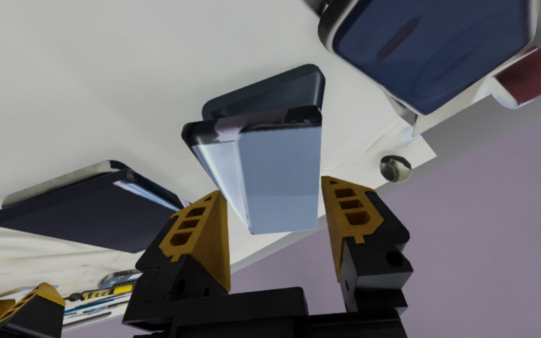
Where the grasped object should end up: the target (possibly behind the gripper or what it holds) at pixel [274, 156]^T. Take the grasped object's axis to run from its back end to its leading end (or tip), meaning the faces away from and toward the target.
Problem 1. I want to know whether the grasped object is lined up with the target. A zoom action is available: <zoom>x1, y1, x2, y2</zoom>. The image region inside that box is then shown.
<zoom>60, 10, 380, 330</zoom>
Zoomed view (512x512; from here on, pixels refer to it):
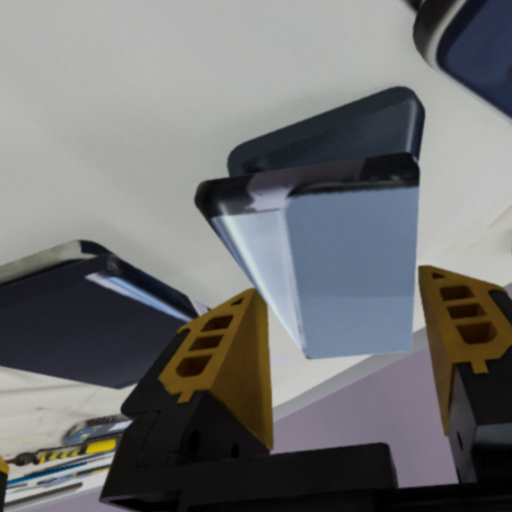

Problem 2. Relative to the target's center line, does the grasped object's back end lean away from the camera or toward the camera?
toward

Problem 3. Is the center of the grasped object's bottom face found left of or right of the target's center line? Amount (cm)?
1.2 cm left

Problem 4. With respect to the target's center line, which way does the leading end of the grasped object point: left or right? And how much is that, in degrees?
13° right
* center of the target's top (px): [344, 233]
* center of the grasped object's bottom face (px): [334, 282]
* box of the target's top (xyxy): [217, 95, 430, 302]
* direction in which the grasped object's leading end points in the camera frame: [-0.05, -0.78, 0.62]
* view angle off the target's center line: 60°
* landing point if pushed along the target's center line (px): [320, 241]
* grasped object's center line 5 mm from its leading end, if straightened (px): [338, 292]
